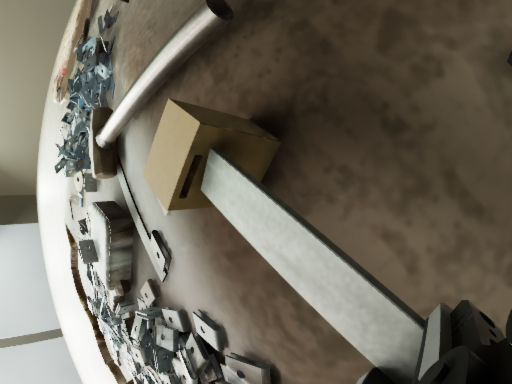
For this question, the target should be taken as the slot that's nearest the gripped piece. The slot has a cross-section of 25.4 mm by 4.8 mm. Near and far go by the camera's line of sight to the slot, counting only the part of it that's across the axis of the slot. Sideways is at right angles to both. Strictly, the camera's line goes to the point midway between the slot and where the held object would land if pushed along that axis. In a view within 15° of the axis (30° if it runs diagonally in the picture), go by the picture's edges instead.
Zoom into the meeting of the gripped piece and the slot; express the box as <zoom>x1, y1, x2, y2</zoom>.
<zoom>120, 90, 340, 310</zoom>
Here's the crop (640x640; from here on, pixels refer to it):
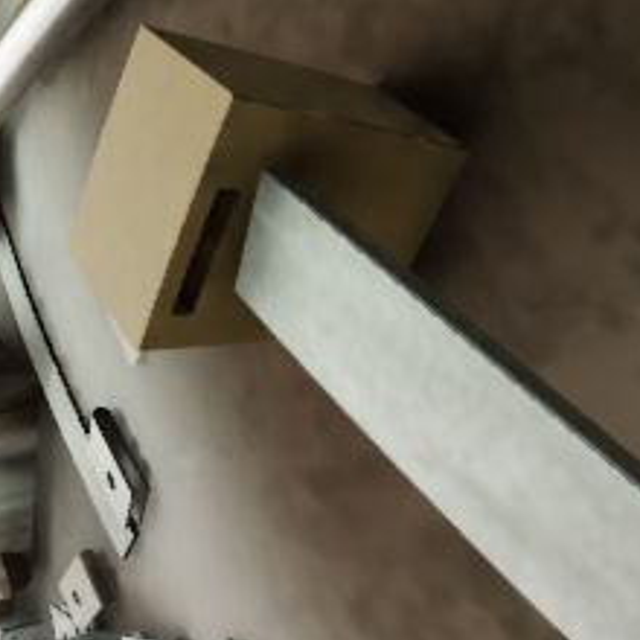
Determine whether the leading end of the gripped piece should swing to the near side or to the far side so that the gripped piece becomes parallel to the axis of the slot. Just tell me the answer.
near side
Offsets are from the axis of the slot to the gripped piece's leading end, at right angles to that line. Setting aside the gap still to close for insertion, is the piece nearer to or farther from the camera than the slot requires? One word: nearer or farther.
farther
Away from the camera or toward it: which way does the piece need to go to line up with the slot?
toward
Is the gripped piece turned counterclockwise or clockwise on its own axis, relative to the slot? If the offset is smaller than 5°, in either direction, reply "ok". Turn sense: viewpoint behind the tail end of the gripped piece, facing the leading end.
counterclockwise
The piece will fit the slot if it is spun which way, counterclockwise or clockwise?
clockwise
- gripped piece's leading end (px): [256, 229]
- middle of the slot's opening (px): [204, 254]
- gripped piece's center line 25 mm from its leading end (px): [338, 308]
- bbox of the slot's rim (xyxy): [169, 187, 241, 315]
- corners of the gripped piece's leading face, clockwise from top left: [261, 164], [281, 164], [251, 288], [232, 290]
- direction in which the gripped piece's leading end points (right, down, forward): [-0.61, -0.53, 0.58]
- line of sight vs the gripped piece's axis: 43°
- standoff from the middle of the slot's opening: 1 mm
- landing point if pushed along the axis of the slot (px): [252, 225]
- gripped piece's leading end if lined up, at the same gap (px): [207, 258]
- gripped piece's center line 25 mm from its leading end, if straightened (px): [344, 313]
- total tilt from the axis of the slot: 5°
